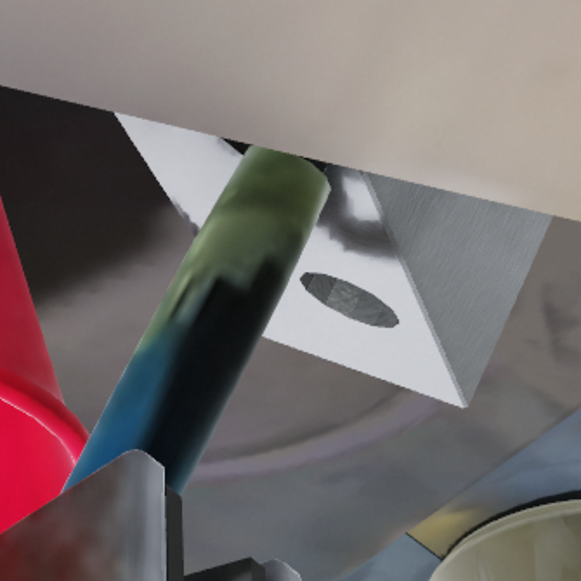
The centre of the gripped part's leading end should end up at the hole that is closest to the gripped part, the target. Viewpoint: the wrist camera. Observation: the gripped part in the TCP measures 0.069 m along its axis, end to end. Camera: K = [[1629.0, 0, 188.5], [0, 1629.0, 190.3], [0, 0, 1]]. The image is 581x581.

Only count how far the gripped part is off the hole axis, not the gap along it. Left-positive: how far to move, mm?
3.1 mm

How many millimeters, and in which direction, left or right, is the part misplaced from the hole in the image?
3.1 mm, right

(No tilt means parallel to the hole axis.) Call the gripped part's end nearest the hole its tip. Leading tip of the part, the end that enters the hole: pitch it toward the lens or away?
Toward the lens
